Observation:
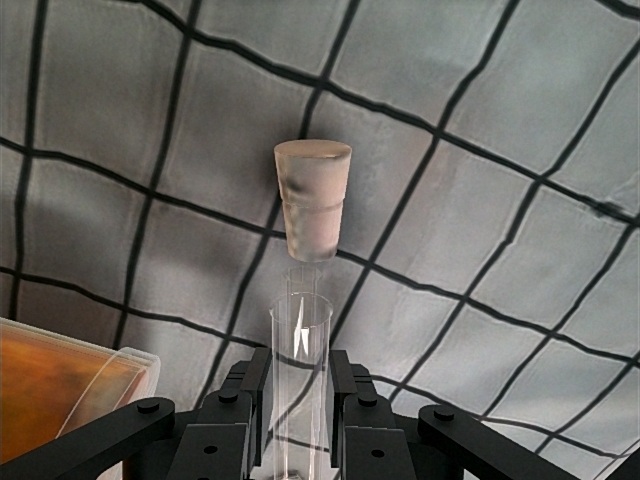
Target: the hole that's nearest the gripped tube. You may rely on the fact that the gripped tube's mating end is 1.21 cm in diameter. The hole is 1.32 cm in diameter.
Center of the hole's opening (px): [312, 251]
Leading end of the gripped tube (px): [302, 274]
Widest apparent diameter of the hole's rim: 43 px
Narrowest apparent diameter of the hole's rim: 20 px
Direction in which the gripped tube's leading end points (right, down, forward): [0.03, -0.92, -0.39]
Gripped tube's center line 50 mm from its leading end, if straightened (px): [303, 391]
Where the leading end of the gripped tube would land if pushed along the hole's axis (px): [301, 251]
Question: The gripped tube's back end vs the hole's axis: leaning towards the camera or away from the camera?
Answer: Towards
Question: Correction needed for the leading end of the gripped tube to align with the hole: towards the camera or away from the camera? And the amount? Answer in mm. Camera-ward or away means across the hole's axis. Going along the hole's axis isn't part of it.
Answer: Towards, 0.2 mm
